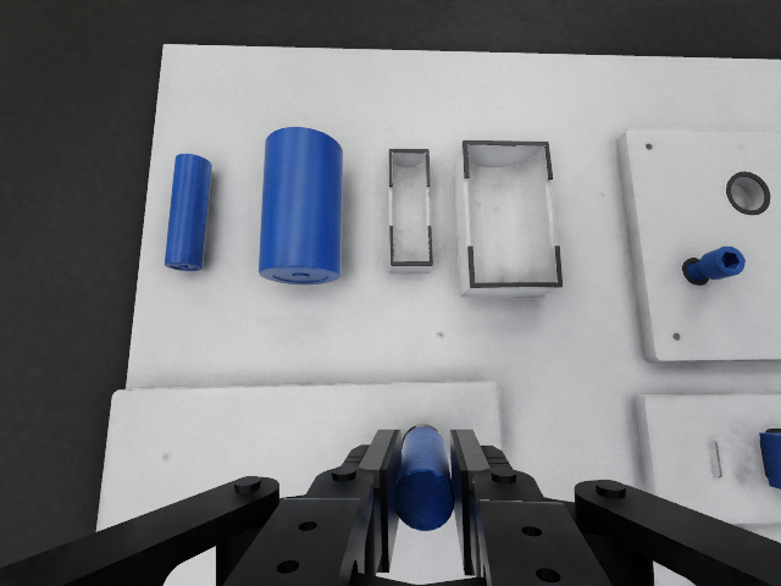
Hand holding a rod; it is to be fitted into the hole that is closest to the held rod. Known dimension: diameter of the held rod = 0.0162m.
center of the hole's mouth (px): [422, 447]
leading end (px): [424, 447]
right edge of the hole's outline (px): [444, 447]
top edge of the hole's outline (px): [422, 424]
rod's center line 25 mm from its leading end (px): [423, 468]
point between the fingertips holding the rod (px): [426, 471]
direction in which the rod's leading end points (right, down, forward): [0.09, 0.10, 0.99]
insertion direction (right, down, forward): [-0.05, 0.19, 0.98]
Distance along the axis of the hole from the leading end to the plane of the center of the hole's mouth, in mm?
Unclear from nearly end-on: roughly 0 to 16 mm. A side view would settle it.
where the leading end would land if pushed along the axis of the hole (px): [423, 445]
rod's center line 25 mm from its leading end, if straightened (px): [434, 460]
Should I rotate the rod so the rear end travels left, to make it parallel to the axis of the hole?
no
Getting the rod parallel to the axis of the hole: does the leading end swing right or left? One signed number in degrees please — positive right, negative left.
-7.8
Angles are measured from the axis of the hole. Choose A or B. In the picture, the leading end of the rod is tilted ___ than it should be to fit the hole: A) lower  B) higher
B
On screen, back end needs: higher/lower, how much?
Higher, 5.2°
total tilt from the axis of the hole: 9.4°
